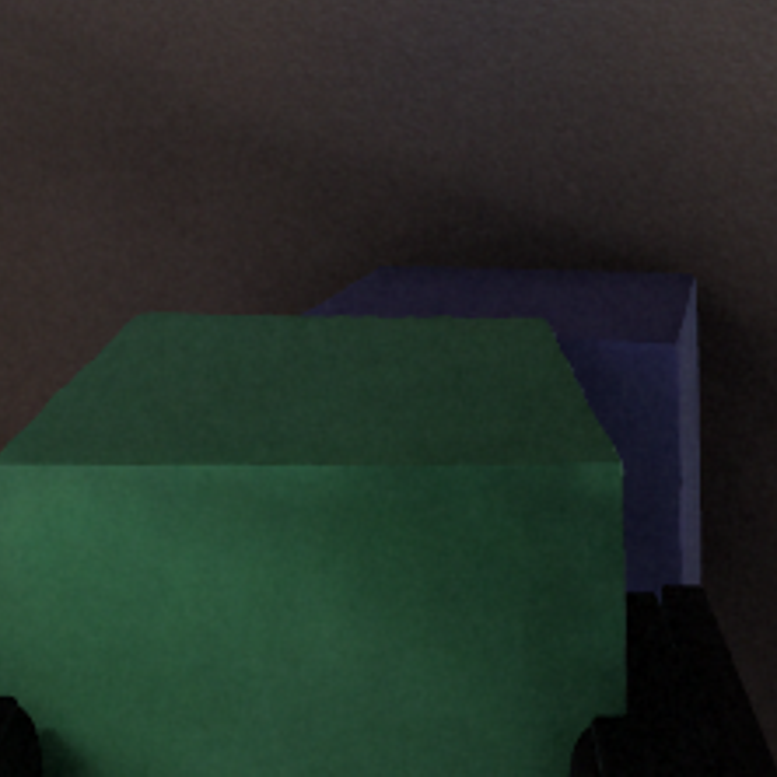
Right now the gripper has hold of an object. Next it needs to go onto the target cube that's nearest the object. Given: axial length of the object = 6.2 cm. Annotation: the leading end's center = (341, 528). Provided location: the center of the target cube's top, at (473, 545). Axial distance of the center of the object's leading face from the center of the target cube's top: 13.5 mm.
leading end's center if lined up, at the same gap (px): (454, 581)

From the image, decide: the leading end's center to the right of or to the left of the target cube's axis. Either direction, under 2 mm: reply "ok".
left

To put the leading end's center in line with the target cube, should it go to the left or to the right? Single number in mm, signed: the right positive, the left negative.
15.7

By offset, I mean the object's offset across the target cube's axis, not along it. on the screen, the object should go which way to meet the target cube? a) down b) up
a
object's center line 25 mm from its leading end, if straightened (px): (282, 601)

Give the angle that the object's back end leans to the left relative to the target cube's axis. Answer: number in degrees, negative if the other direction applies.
-13

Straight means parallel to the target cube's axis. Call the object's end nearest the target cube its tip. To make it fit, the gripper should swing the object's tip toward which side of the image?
Right
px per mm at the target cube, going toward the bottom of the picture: 7.2
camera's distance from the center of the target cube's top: 21.5 cm

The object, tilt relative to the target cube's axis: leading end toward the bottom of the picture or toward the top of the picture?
up
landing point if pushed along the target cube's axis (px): (367, 496)
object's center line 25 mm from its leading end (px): (329, 611)
